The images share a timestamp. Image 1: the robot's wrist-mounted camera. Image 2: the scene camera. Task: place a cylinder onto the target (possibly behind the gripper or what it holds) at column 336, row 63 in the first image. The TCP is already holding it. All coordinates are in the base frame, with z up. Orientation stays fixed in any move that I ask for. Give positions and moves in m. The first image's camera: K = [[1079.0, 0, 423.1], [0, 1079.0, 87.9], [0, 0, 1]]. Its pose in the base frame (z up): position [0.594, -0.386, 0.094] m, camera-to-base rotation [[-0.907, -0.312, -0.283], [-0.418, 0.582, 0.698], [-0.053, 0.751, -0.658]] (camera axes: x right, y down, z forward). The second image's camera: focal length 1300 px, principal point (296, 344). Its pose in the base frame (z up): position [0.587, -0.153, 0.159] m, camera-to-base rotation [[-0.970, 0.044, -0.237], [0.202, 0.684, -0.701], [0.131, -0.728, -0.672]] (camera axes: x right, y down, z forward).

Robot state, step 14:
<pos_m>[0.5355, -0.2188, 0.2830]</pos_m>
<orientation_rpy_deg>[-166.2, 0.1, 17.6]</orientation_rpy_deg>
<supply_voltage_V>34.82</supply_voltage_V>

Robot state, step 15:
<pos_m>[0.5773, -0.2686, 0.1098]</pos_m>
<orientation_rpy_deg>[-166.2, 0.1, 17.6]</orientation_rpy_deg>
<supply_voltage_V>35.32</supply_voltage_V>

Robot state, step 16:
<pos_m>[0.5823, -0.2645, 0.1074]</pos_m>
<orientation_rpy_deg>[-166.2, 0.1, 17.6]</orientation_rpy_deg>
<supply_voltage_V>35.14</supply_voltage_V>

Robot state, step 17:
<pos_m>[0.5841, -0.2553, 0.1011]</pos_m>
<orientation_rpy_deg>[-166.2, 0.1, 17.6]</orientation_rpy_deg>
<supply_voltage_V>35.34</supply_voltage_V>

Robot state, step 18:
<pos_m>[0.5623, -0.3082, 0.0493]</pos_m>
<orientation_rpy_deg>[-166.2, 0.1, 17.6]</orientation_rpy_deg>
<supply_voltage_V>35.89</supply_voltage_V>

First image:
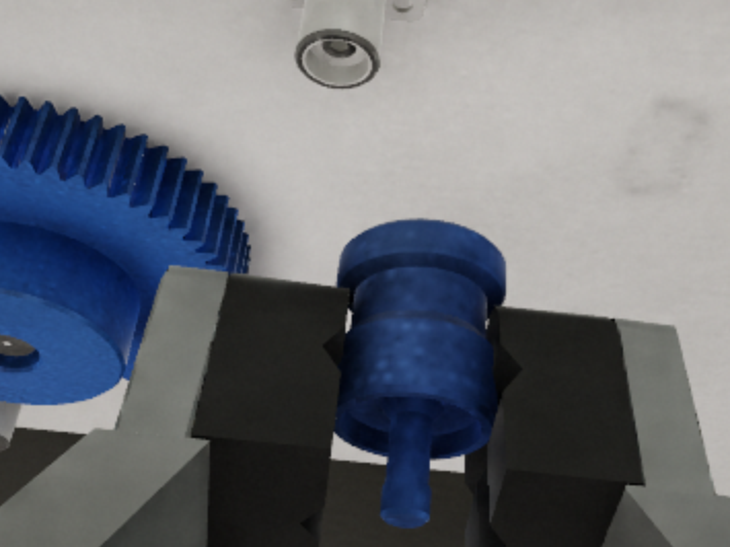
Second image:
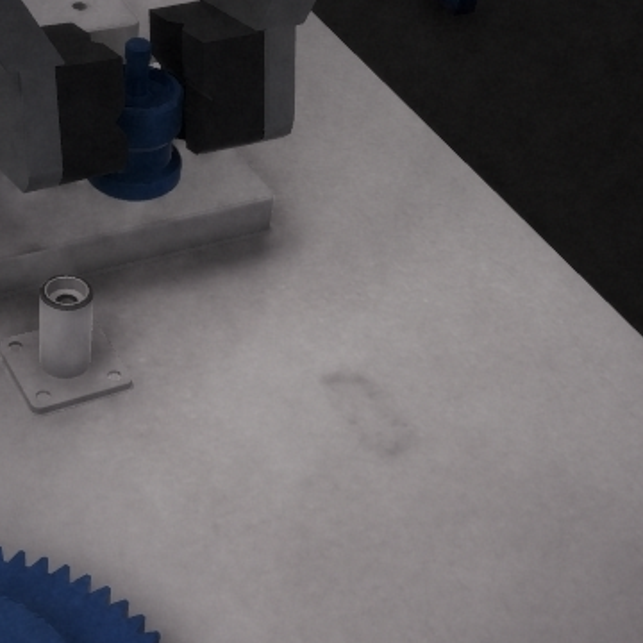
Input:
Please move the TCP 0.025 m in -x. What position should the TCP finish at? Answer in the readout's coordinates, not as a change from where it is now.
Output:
[0.5373, -0.3082, 0.0493]

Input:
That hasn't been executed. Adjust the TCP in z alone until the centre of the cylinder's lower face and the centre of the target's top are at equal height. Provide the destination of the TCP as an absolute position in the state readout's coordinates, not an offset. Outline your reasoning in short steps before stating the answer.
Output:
Now at [0.5623, -0.3082, 0.0493]
Move by [0.0000, 0.0000, -0.0208]
x: 0.5623 + 0.0000 = 0.5623
y: -0.3082 + 0.0000 = -0.3082
z: 0.0493 - 0.0208 = 0.0285
=> [0.5623, -0.3082, 0.0285]
